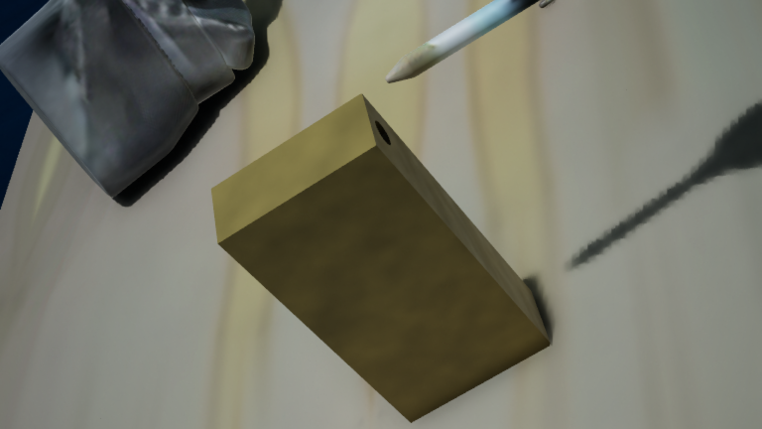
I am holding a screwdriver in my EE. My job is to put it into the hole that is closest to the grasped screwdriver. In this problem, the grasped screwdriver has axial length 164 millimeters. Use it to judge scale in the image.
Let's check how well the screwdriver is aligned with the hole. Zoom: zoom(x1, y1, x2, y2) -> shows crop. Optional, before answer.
zoom(220, 0, 460, 240)
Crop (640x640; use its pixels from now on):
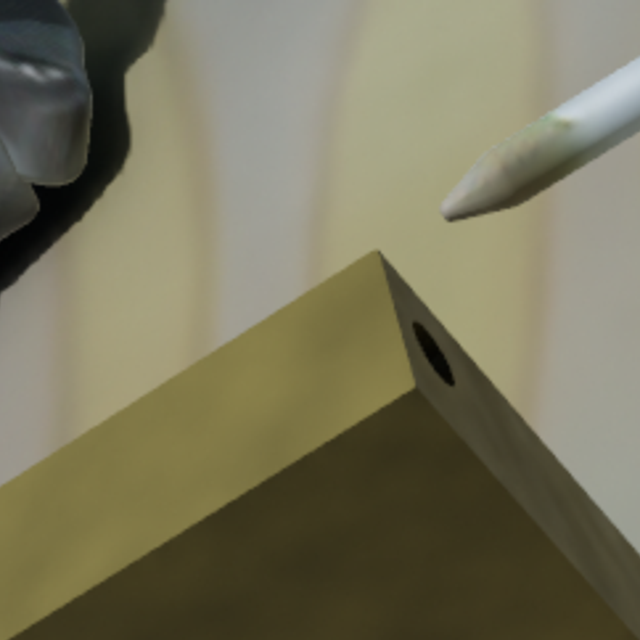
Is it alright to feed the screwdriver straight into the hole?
No. Tilt the screwdriver's rear end 12 degrees toward the camera, pivoting on its leading end. Move the screwdriver 10 mm down in the image and 2 mm away from the camera. Then slide it straight in.
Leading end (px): [442, 216]
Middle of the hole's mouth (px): [433, 353]
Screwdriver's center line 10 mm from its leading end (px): [539, 154]
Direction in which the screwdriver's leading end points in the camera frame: [-0.84, 0.54, 0.05]
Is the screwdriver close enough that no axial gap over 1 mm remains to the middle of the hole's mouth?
No
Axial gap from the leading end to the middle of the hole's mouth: 8 mm
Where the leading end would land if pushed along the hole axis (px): [369, 262]
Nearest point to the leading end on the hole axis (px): [506, 308]
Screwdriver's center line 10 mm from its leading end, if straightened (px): [538, 155]
